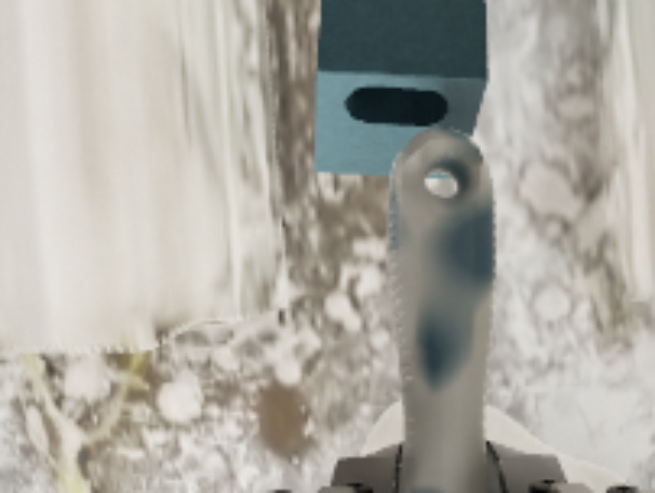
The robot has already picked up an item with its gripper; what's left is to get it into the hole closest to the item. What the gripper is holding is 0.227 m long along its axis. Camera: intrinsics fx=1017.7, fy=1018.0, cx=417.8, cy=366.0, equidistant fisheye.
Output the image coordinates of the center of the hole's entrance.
[396, 106]
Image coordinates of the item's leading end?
[441, 131]
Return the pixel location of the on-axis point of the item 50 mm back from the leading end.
[446, 330]
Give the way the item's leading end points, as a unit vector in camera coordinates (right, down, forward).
[-0.02, -0.98, 0.20]
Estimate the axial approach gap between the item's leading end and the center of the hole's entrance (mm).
9.4 mm
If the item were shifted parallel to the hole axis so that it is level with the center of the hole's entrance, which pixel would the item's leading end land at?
[440, 100]
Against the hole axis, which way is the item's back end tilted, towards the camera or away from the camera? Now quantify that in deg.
away, 8°
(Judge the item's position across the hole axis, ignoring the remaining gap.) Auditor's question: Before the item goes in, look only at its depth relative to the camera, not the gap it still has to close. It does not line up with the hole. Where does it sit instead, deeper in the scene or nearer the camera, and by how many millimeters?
Nearer the camera, 3.0 mm
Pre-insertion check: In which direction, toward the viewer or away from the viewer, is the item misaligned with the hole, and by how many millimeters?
Toward the viewer, 3.0 mm
